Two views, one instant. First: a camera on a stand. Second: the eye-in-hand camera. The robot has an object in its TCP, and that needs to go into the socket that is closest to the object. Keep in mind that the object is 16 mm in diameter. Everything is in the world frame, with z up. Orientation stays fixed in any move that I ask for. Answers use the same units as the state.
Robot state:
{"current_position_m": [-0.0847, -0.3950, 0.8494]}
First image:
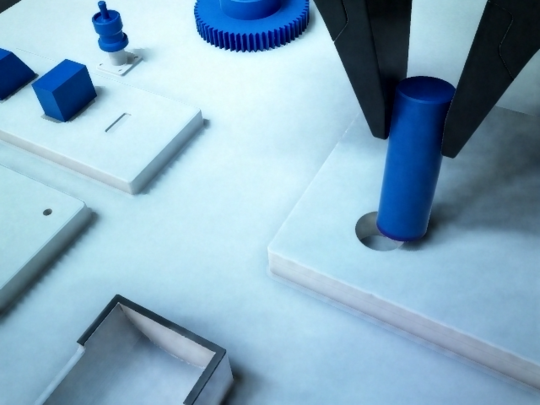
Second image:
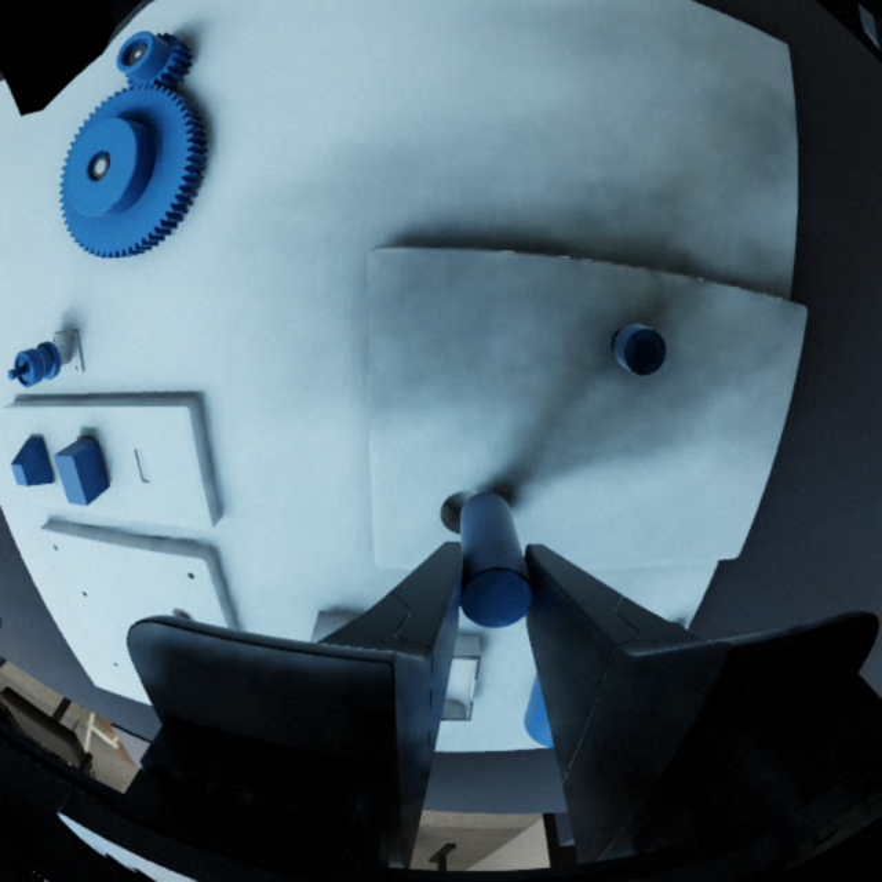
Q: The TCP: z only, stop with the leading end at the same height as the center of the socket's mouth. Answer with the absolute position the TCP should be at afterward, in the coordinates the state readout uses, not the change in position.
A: [-0.0847, -0.3950, 0.8459]
